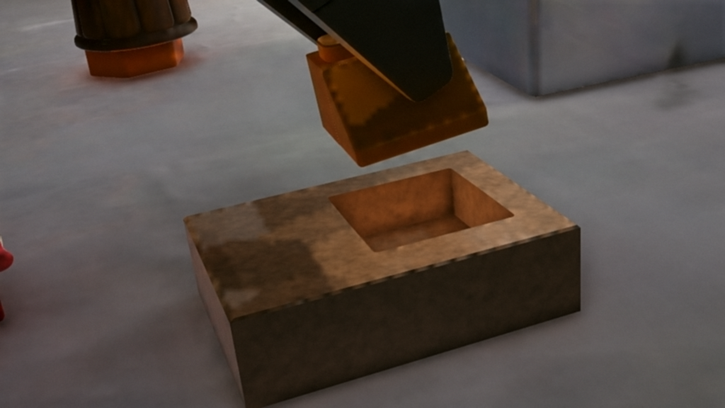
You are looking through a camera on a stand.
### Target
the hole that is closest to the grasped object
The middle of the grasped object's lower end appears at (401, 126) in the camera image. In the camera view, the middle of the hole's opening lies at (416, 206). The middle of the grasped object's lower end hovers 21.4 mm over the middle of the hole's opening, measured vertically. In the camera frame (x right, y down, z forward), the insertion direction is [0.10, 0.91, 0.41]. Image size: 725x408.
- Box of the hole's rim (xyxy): [326, 167, 516, 253]
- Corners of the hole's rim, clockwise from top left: (326, 197), (451, 167), (516, 215), (374, 253)
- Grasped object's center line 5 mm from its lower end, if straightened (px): (399, 106)
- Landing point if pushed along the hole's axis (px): (408, 206)
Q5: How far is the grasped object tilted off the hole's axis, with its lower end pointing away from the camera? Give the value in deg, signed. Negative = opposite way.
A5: 3
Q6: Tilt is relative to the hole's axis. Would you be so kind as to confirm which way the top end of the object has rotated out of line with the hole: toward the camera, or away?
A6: Toward
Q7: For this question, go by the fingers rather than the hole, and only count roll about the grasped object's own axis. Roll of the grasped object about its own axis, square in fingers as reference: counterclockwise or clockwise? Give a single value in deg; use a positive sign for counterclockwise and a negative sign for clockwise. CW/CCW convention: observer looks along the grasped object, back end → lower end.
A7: -3
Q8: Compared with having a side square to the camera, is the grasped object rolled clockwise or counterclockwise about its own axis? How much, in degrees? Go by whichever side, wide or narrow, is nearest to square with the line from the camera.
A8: Counterclockwise, 16°
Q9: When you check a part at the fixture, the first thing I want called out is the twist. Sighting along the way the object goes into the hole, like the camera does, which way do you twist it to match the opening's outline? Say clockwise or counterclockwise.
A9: counterclockwise
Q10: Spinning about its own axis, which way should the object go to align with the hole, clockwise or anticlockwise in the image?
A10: It should go anticlockwise.
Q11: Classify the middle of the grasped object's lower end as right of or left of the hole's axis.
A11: Left
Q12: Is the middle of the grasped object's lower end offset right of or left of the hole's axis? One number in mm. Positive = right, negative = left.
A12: -1.9
